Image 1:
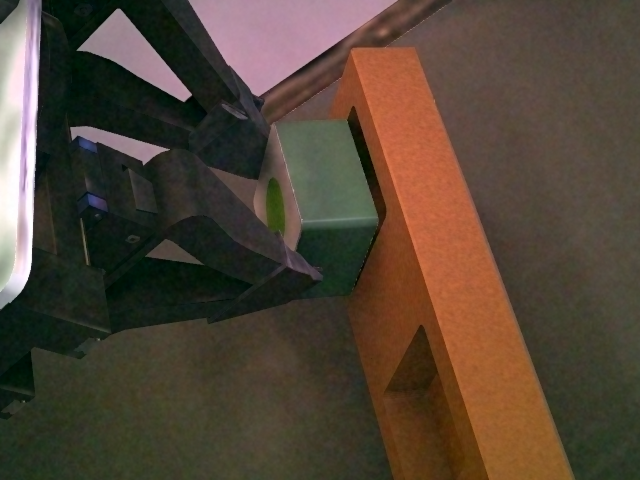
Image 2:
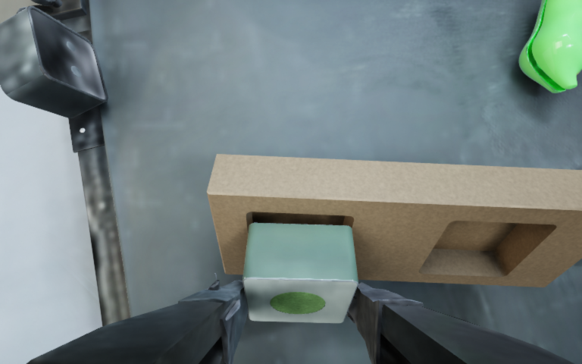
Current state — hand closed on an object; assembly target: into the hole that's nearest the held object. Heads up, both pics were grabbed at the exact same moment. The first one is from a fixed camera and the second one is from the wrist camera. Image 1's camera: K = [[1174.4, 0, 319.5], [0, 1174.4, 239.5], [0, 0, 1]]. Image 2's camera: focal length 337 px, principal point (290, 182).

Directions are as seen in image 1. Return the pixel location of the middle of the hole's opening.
(353, 198)
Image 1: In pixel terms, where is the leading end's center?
(348, 208)
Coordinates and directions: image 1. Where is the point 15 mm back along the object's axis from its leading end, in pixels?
(297, 211)
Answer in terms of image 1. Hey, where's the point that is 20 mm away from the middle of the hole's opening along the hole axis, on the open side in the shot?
(285, 202)
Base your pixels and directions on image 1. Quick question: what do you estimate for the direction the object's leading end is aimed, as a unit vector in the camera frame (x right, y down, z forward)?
[0.95, -0.07, 0.29]
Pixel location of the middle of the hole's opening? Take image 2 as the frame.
(297, 244)
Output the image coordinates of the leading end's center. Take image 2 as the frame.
(298, 250)
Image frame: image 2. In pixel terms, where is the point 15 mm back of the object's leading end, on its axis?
(298, 286)
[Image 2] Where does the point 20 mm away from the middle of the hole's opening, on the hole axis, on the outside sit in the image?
(296, 292)
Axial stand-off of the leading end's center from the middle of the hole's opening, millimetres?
1 mm
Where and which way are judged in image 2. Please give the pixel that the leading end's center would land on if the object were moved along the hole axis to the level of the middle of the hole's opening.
(298, 249)
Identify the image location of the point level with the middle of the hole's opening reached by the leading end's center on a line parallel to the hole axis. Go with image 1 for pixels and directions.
(350, 208)
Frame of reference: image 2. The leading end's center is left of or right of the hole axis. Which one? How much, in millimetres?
0 mm
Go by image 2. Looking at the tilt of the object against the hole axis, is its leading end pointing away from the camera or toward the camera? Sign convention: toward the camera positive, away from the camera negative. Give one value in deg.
+1
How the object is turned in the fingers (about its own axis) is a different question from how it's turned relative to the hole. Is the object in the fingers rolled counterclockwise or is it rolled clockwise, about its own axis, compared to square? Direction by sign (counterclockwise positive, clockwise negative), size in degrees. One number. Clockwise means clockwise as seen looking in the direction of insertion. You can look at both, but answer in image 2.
-1
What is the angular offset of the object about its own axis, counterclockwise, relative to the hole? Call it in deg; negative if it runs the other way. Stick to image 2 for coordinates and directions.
0
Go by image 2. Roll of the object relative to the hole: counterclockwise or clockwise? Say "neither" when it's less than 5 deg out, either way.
neither
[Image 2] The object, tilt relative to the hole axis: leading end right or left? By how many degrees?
Left, 1 deg
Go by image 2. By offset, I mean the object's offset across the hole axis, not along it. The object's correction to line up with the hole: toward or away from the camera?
Toward
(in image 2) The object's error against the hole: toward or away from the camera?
Away
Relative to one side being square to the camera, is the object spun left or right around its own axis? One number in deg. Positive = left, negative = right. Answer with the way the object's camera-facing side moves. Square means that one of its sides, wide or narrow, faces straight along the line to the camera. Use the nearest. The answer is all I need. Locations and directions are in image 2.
-2
